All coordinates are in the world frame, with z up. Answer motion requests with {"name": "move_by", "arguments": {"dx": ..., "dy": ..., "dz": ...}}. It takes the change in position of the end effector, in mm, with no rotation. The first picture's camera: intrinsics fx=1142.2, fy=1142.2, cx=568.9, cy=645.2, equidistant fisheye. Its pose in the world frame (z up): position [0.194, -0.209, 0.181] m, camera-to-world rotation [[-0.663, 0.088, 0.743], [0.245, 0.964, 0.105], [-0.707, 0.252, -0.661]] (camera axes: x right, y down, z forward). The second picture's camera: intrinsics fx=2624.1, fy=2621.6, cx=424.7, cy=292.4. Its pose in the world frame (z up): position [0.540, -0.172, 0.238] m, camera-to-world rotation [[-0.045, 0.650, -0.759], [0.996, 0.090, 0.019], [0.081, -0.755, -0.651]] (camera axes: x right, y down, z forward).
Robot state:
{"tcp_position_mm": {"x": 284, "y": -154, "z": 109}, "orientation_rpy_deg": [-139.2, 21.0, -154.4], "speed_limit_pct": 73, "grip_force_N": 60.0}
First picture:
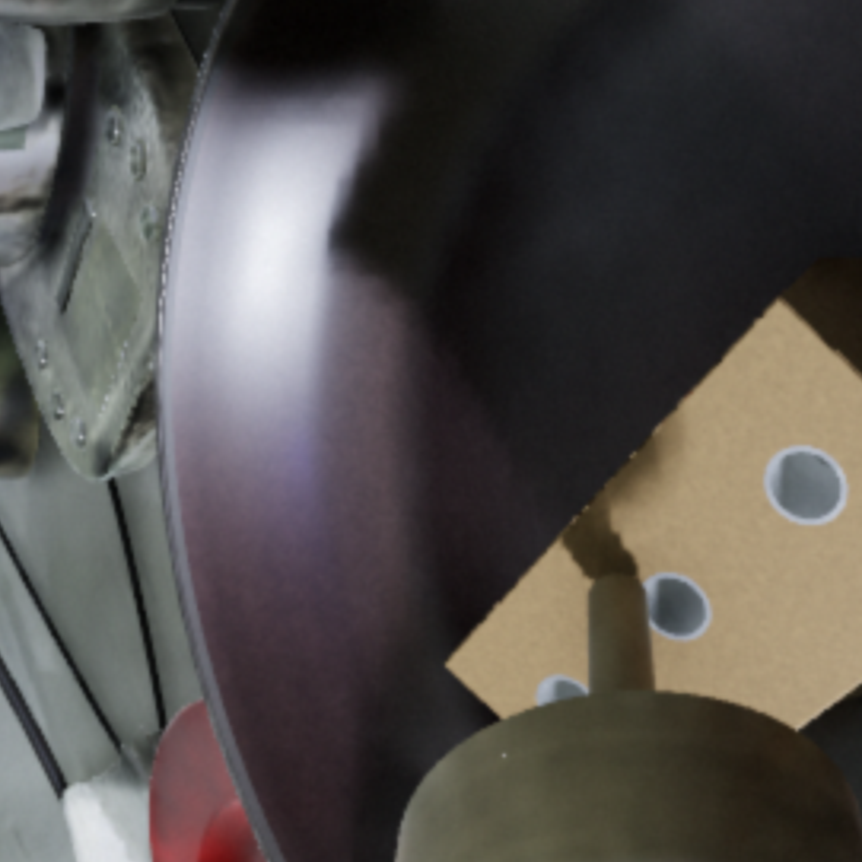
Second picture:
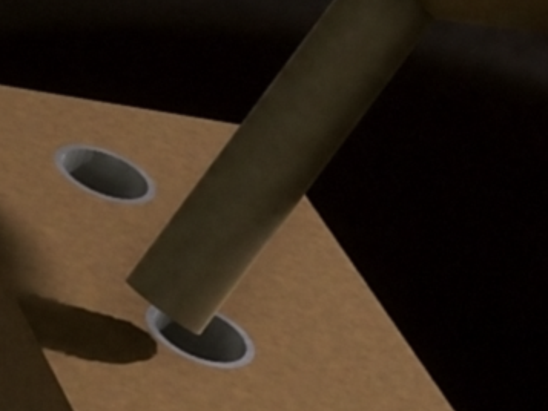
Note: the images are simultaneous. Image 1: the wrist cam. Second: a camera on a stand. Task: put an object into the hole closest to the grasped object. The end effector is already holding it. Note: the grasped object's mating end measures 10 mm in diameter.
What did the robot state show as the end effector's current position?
{"x": 284, "y": -154, "z": 109}
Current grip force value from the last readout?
60.0 N
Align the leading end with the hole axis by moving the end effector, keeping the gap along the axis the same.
{"name": "move_by", "arguments": {"dx": -6, "dy": 5, "dz": -3}}
